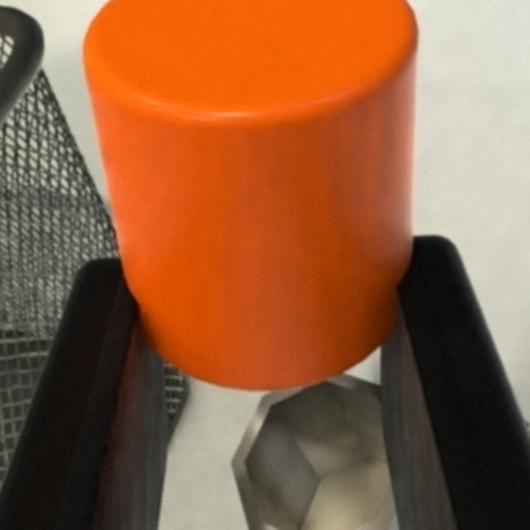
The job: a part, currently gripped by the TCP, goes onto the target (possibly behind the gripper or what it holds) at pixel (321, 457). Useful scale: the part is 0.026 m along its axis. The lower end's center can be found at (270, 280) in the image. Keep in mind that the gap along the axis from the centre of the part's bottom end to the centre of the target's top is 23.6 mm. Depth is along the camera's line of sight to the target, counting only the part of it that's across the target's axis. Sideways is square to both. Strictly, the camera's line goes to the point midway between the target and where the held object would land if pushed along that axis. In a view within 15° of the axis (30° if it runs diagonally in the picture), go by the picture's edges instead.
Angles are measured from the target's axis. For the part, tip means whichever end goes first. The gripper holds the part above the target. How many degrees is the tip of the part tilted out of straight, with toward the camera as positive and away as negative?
+4°
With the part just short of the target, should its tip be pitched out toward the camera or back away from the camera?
Back away from the camera
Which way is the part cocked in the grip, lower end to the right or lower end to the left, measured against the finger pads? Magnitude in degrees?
right, 1 degree
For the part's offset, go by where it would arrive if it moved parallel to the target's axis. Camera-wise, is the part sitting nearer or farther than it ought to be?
farther
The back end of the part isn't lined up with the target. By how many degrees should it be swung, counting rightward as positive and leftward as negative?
-18°
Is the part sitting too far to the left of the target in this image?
No
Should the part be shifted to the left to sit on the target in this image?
Yes
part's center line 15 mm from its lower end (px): (259, 143)
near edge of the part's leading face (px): (340, 381)
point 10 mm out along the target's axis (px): (292, 413)
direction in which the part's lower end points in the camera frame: [0.05, 0.86, 0.51]
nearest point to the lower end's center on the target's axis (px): (245, 341)
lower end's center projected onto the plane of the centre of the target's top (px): (339, 401)
